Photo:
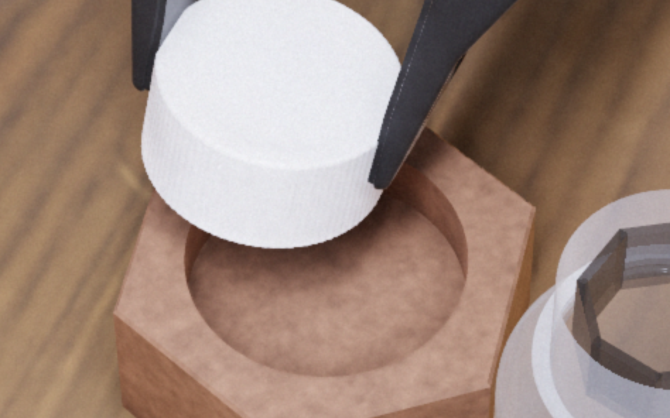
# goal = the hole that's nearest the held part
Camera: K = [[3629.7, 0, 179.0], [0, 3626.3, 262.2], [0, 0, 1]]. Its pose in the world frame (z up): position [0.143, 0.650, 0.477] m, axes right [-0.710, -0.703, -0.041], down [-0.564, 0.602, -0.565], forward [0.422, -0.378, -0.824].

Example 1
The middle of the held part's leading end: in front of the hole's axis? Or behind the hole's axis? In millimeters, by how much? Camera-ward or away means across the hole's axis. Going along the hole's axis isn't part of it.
Behind, 10.4 mm
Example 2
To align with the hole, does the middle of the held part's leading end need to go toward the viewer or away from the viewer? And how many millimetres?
Toward, 10.4 mm
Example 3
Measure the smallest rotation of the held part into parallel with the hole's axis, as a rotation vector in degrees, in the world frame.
[-11, 2, 0]
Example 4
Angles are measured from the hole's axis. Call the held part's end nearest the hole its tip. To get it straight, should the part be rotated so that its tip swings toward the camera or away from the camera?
Away from the camera
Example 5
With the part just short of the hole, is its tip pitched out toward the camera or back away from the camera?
Out toward the camera
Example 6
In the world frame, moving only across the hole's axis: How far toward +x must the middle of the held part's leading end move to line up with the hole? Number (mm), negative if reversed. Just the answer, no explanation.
-13.6
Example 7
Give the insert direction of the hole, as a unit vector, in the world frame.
[0.00, 0.00, -1.00]
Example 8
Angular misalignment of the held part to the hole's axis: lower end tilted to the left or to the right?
Left
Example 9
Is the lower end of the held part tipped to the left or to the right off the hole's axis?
Left
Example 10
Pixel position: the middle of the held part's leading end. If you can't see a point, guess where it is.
[264, 155]
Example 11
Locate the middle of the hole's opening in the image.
[325, 257]
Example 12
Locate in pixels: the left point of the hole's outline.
[184, 261]
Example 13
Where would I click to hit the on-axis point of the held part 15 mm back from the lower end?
[278, 86]
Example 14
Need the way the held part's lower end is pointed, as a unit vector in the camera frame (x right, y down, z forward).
[-0.12, 0.65, 0.75]
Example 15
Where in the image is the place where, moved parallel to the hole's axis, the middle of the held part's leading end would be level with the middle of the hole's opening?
[265, 202]
